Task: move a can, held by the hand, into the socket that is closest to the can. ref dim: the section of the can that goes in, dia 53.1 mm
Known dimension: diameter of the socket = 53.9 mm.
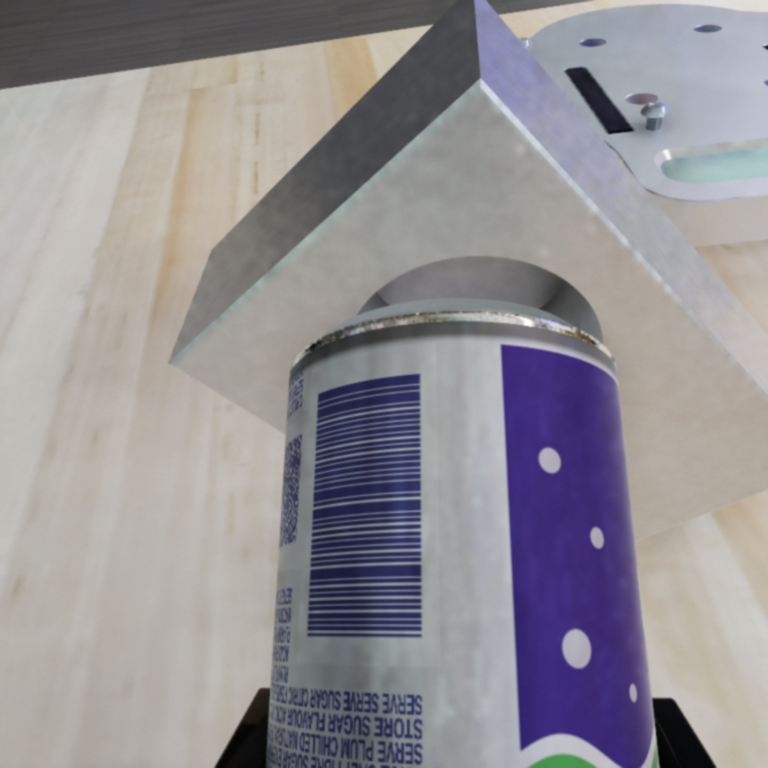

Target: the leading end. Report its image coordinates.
[449, 354]

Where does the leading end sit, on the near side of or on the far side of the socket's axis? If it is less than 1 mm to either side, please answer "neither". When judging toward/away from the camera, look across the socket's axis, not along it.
near side

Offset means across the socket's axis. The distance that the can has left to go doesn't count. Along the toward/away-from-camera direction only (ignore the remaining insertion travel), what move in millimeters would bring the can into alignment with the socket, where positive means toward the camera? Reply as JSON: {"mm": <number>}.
{"mm": -23}

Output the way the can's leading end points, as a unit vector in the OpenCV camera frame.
[0.01, -0.94, 0.34]

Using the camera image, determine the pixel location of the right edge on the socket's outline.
[602, 356]

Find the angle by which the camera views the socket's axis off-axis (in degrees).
44

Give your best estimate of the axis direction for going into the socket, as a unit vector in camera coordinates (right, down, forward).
[0.06, -0.72, 0.69]

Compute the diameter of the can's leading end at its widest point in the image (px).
277

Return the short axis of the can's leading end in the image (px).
105

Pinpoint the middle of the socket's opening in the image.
[472, 359]

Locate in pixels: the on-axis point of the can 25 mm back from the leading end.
[452, 502]

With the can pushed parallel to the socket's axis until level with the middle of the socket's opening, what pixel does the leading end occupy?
[449, 273]

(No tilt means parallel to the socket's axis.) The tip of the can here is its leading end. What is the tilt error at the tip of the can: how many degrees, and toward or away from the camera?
24° toward the camera

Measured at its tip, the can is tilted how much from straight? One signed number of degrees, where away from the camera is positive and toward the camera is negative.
-24°
